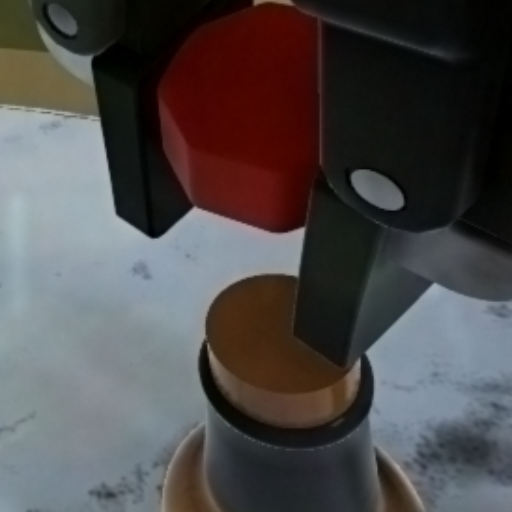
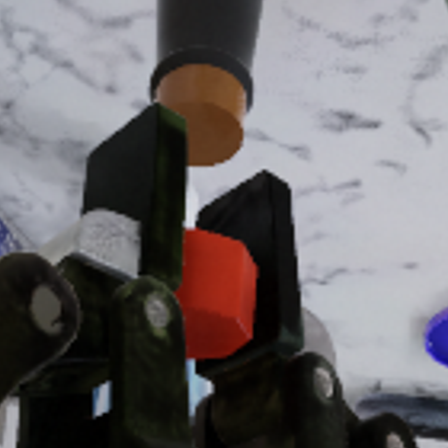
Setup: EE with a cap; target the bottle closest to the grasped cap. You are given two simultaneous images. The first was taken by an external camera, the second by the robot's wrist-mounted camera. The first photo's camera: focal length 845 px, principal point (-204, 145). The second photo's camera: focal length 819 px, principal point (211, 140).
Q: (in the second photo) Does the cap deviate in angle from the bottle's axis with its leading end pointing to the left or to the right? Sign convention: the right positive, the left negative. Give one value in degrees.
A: -1
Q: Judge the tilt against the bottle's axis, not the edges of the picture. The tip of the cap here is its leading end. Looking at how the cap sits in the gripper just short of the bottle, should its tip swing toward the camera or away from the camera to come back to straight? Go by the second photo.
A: Its tip should swing 8° away from the camera.
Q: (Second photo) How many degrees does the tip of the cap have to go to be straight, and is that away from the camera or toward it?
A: 8°, away from the camera
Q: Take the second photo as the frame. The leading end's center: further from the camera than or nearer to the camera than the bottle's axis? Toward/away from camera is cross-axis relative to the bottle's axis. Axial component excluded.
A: nearer
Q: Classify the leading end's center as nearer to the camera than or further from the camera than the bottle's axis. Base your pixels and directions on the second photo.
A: nearer
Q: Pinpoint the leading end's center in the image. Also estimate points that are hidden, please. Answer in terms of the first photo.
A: (273, 145)
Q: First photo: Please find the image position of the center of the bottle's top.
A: (279, 330)
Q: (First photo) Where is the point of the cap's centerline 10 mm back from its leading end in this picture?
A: (272, 97)
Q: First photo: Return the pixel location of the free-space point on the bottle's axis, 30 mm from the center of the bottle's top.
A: (274, 206)
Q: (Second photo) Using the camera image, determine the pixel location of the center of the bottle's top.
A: (197, 135)
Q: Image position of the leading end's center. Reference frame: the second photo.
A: (188, 262)
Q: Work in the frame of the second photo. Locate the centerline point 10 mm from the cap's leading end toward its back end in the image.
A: (185, 313)
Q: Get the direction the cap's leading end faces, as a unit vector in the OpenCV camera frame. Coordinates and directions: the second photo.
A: [0.04, -0.80, 0.60]
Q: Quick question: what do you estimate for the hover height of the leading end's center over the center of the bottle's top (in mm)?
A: 36.7
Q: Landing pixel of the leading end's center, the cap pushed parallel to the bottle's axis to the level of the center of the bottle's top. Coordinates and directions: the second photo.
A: (200, 121)
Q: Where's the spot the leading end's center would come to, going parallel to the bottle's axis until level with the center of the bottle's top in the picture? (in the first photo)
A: (280, 305)
